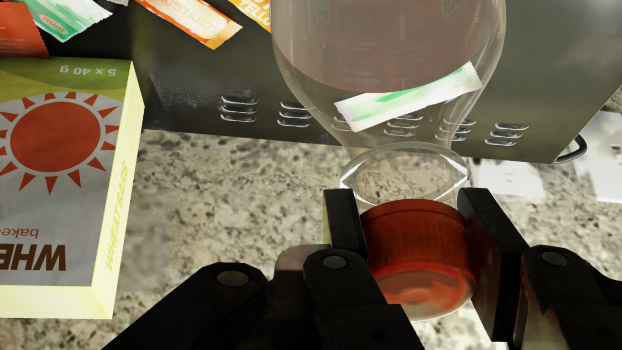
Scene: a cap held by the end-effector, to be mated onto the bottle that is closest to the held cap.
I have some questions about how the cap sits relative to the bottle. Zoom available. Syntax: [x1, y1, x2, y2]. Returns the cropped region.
[290, 90, 530, 330]
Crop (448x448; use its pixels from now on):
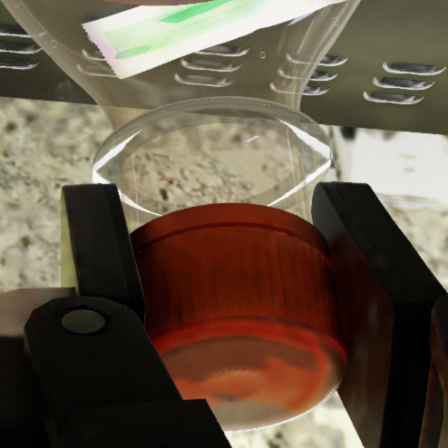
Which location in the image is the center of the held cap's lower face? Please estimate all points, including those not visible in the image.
(218, 270)
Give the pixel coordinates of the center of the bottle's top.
(211, 174)
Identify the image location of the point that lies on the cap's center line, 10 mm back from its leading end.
(225, 335)
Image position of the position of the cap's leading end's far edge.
(224, 328)
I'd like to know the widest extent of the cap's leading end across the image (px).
225
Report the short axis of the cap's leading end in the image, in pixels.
124
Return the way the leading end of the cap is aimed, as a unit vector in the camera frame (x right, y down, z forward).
[0.00, -0.77, 0.63]
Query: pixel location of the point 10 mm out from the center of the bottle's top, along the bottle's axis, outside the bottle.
(218, 238)
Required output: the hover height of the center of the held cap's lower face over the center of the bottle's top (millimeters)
14.8
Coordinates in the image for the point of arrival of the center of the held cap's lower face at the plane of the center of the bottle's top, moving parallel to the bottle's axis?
(207, 175)
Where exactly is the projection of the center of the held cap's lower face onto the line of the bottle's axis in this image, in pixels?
(222, 270)
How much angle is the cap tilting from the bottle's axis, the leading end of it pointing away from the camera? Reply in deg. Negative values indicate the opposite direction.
7
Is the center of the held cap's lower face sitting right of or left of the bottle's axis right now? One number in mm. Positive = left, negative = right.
0.5
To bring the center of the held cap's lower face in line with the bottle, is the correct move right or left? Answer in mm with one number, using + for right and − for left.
0.5
